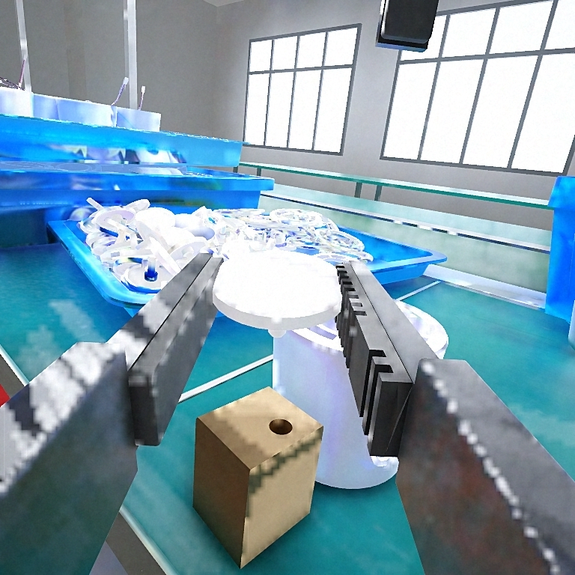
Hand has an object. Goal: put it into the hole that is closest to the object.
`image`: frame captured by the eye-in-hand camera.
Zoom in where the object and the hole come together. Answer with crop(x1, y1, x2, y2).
crop(170, 270, 400, 500)
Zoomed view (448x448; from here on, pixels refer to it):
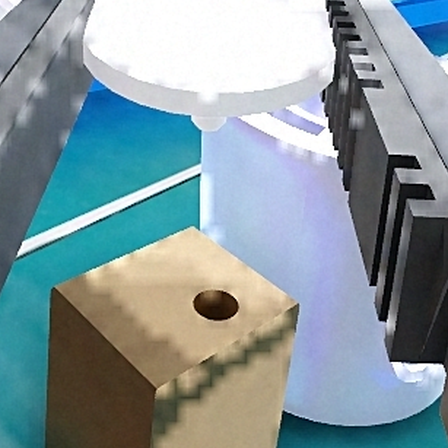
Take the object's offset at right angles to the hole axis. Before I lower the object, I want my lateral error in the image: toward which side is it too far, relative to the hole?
The left.
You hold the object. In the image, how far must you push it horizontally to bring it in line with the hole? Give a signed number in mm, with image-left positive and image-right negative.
-3.8 mm
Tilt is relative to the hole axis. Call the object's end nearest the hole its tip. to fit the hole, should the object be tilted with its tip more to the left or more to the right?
left
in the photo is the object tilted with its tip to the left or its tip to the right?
right
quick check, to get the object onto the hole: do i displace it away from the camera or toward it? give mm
toward the camera, 1.5 mm
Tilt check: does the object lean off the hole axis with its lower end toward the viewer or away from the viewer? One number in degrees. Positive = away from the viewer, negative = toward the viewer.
11
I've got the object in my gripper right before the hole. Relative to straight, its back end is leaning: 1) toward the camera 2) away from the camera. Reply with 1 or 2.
1
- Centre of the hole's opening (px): (215,304)
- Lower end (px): (208,124)
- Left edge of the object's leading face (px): (191,123)
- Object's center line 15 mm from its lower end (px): (213,25)
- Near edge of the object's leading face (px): (207,135)
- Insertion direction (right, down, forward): [-0.11, 0.94, 0.32]
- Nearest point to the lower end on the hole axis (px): (237,132)
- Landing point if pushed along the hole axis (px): (190,294)
